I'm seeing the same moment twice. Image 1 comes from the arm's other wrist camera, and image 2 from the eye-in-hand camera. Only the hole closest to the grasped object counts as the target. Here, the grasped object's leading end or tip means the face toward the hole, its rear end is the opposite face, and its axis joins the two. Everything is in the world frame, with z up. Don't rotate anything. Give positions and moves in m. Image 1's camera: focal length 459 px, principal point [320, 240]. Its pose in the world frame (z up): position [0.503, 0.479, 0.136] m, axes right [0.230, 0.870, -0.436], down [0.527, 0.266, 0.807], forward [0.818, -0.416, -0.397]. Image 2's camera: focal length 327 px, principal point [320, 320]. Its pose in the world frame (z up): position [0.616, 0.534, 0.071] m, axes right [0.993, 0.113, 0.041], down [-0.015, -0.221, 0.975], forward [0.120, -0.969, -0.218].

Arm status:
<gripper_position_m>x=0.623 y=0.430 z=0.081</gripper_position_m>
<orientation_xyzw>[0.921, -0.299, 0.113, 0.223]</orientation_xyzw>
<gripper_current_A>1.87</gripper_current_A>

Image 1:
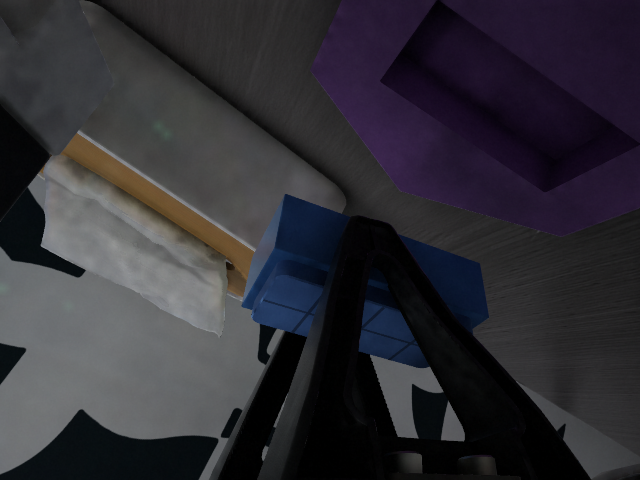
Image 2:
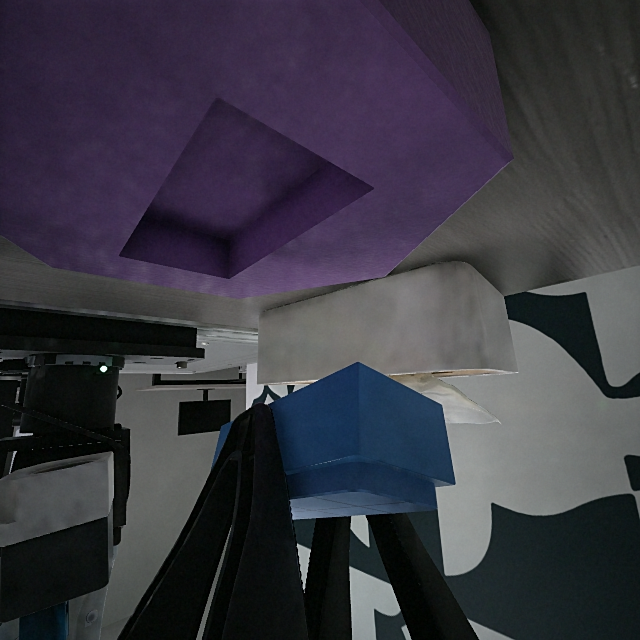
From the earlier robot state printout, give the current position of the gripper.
x=0.623 y=0.430 z=0.081
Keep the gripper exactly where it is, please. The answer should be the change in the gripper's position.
x=0.000 y=0.000 z=0.000
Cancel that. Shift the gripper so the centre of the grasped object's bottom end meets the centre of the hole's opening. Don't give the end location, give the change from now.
x=-0.024 y=0.026 z=-0.047
